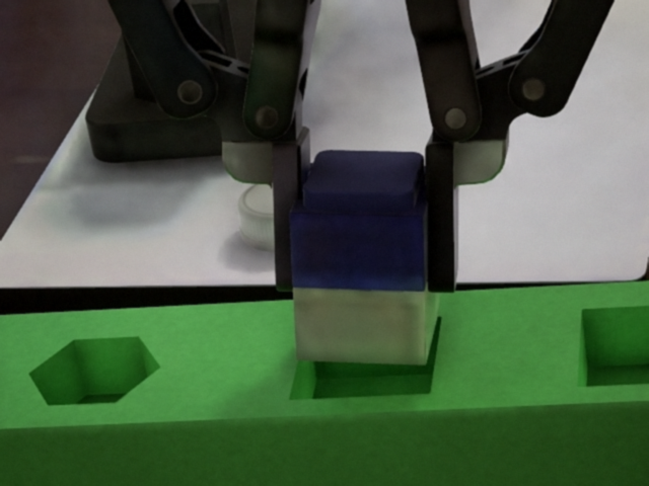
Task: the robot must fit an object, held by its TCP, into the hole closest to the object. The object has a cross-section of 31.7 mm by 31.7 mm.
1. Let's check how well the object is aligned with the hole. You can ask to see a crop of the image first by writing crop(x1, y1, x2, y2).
crop(190, 106, 570, 486)
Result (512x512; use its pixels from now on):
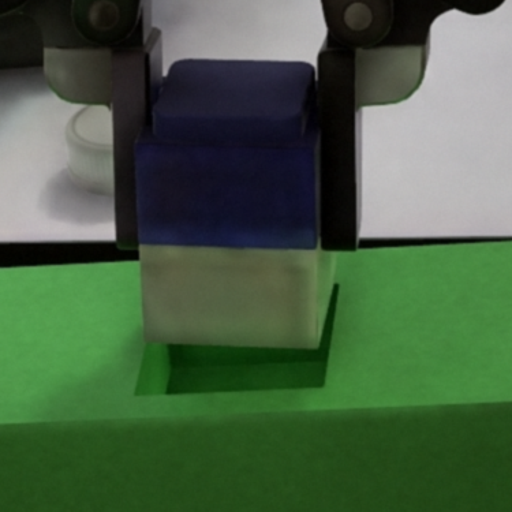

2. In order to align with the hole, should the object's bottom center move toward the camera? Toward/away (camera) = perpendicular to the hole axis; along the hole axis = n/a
Yes

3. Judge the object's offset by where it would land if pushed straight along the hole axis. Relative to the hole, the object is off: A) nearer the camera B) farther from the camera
B

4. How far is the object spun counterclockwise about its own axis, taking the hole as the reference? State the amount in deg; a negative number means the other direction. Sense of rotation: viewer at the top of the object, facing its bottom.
-1

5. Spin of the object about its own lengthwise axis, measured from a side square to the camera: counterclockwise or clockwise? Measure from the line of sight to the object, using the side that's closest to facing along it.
Clockwise

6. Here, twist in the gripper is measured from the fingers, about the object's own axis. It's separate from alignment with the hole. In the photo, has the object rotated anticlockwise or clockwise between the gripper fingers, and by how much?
It has rotated 2° clockwise between the fingers.

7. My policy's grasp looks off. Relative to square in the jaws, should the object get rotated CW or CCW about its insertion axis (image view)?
CCW

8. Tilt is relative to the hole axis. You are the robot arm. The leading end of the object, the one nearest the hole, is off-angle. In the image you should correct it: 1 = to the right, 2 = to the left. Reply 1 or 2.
1

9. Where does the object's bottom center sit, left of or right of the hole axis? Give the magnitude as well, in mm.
2 mm right

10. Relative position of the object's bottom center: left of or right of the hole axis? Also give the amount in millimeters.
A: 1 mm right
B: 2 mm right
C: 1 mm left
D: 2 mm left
B

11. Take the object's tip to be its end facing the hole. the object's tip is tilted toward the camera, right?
yes

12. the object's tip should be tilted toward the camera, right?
no

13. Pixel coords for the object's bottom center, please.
(242, 307)

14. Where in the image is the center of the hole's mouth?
(238, 338)

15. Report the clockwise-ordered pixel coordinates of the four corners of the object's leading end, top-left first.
(170, 267), (337, 272), (318, 350), (142, 343)

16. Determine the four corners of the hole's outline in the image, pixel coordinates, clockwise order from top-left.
(158, 292), (339, 283), (323, 387), (133, 396)

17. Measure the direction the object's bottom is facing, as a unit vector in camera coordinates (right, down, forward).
[0.04, 0.91, 0.41]

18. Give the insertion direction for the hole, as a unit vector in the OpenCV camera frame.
[0.14, 0.86, 0.49]

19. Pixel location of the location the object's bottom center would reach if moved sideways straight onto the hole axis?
(234, 313)

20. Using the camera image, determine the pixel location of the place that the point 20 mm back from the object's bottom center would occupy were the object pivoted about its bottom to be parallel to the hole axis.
(227, 214)

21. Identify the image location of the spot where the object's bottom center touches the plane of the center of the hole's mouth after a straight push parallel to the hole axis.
(245, 332)
